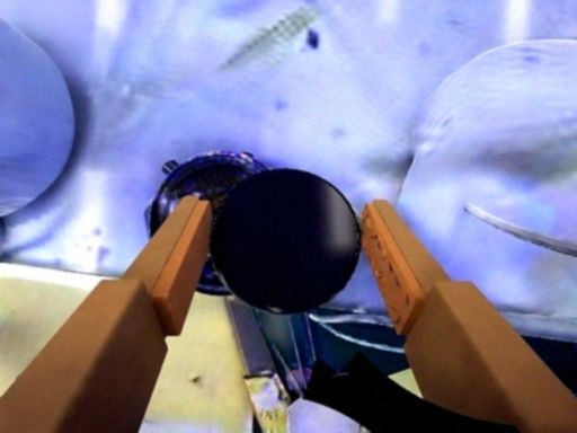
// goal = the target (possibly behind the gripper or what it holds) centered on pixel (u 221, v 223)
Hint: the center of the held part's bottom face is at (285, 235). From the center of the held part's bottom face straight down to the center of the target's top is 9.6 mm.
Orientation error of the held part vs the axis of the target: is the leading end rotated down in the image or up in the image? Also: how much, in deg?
21.3° down

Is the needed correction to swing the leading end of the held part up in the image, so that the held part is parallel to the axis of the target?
Yes

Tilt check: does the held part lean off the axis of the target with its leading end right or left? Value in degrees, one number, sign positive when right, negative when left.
-2.7

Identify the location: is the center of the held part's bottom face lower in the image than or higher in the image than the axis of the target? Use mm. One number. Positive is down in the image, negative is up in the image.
+3.8

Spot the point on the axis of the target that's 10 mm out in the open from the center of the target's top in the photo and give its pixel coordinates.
(213, 223)

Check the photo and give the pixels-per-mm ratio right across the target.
3.0

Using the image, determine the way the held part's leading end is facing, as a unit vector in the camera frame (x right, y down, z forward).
[-0.05, 0.38, 0.92]

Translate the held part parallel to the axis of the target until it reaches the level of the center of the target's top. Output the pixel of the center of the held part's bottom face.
(286, 234)

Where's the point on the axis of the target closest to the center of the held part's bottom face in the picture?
(213, 223)

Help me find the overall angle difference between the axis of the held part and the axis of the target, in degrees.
21.5
